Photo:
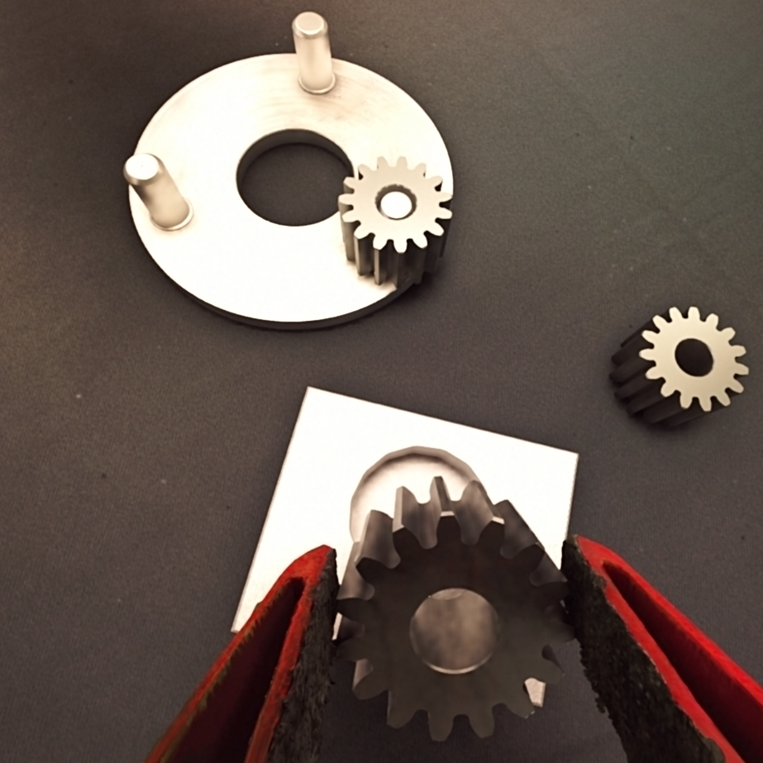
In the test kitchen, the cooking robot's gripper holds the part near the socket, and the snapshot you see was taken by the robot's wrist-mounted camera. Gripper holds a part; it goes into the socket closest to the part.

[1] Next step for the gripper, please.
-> Tilt the part's tail end 3° to the right and 22° toward the top of the picture, pivoting on its leading end. Move the part 1.7 mm to the left and 13.0 mm toward the top of the picture. Then push it straight in.
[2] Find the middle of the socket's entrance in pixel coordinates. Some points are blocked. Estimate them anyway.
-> (421, 516)
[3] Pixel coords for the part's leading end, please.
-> (443, 566)
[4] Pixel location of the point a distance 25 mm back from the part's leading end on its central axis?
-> (455, 630)
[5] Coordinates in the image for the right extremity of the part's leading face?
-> (537, 568)
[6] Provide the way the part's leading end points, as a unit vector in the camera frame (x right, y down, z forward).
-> [-0.02, -0.12, 0.99]
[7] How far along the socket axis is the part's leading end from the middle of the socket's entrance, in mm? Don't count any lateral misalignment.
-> Hard to tell when looking along the axis: probably 32 to 49 mm. A look from the side would settle it.
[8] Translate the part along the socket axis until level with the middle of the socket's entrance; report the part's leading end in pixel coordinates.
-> (427, 560)
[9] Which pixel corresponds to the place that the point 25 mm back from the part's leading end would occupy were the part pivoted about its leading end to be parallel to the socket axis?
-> (462, 574)
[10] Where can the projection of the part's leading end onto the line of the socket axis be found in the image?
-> (435, 508)
